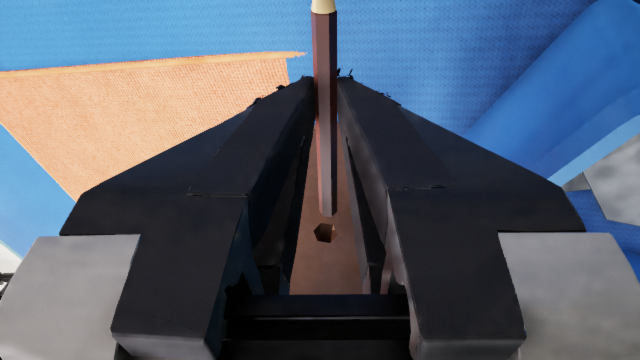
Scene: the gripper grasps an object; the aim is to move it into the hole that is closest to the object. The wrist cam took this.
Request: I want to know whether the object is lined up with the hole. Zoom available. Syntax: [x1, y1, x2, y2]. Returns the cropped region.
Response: [270, 150, 410, 290]
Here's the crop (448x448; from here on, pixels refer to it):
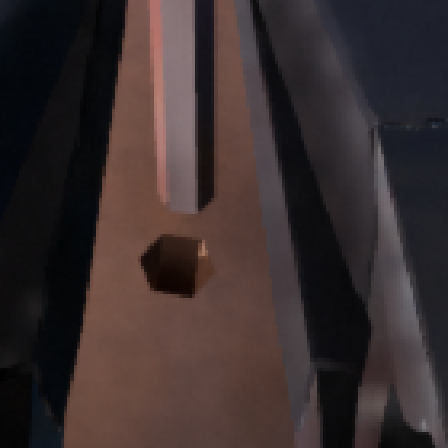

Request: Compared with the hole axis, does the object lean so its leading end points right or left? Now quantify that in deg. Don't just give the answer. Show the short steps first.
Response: Leading end at (186, 196)
20 mm back along its center line: (184, 72)
If it were straight, that would be at (199, 87)
The difference has a component of 16.9 px left
At about 9.07 px/mm, that's 16.9 / 9.07 = 1.9 mm
Its rear end leans asin(1.9 / 20) = 5° that way, so its leading end points right
=> 5° right

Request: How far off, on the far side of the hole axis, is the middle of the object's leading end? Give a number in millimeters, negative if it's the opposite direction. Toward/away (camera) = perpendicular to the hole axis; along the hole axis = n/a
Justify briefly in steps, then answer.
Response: Leading end at (186, 196), hole at (177, 265)
Gap along the axis ≈ 14.6 mm
Pushed straight in, it lands at (178, 263)
Its miss has a component of 1.2 px away from the camera
Scale that way ≈ 6.42 px/mm
Offset = 1.2 / 6.42 = 0.2 mm
=> +0.2

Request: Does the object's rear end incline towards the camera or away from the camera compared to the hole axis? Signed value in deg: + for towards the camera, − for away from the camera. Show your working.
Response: Leading end at (186, 196)
20 mm back along its center line: (184, 72)
If it were straight, that would be at (199, 87)
The difference has a component of 13.7 px away from the camera
At about 6.7 px/mm, that's 13.7 / 6.7 = 2.0 mm
Its rear end leans asin(2.0 / 20) = 6° that way, so its leading end points towards the camera
=> -6

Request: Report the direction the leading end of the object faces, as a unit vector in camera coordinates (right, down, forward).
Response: [0.02, 0.74, 0.67]

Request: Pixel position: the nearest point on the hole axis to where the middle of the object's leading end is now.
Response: (185, 197)
